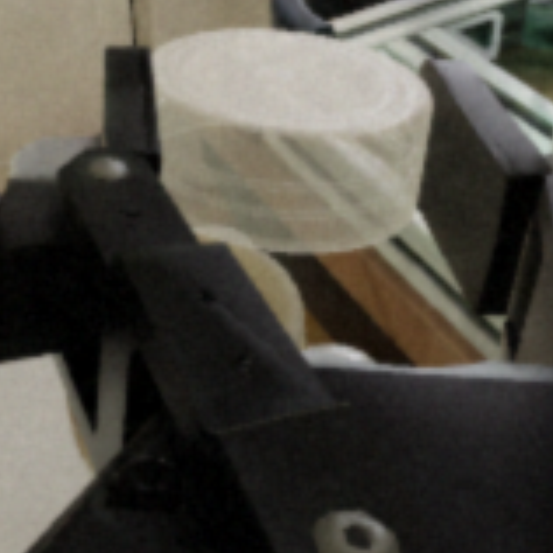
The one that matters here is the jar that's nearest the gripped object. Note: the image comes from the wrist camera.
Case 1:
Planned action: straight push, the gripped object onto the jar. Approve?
No. Tilt the gripped object's top 8 degrees left and 11 degrees to the near side, pivoting on its lower end. Move the gripped object 15.4 mm left and 5.5 mm to the near side. Then slide it straight on.
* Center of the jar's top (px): (183, 307)
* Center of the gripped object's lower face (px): (272, 180)
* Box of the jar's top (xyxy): [68, 229, 304, 400]
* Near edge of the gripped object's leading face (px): (287, 253)
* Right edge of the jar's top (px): (304, 305)
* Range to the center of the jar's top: 18.4 cm
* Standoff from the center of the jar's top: 22.3 mm
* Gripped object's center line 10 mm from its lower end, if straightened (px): (270, 129)
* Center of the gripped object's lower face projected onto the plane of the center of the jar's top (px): (274, 282)
